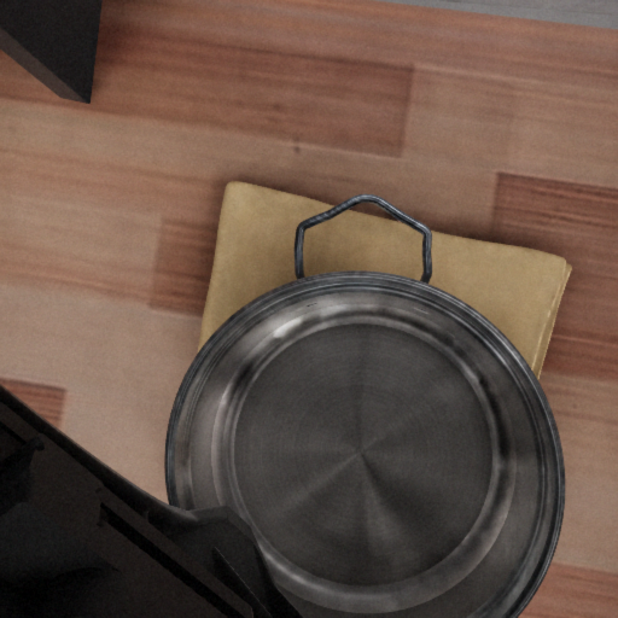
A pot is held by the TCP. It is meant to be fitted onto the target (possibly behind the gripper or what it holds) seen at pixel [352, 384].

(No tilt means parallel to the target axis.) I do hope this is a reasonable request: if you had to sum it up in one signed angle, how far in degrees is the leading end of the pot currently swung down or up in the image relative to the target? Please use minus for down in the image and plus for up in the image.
-6°
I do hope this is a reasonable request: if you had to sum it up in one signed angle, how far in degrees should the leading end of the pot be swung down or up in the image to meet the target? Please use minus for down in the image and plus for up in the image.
+6°
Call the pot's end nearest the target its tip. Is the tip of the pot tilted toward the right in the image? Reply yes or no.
yes
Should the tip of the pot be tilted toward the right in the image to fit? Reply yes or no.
no
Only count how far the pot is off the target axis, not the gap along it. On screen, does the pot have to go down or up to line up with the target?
Up
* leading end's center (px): (359, 450)
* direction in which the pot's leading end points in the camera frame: [0.10, 0.10, 0.99]
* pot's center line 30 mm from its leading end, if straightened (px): (363, 476)
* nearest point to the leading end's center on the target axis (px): (353, 387)
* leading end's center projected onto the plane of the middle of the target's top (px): (359, 445)
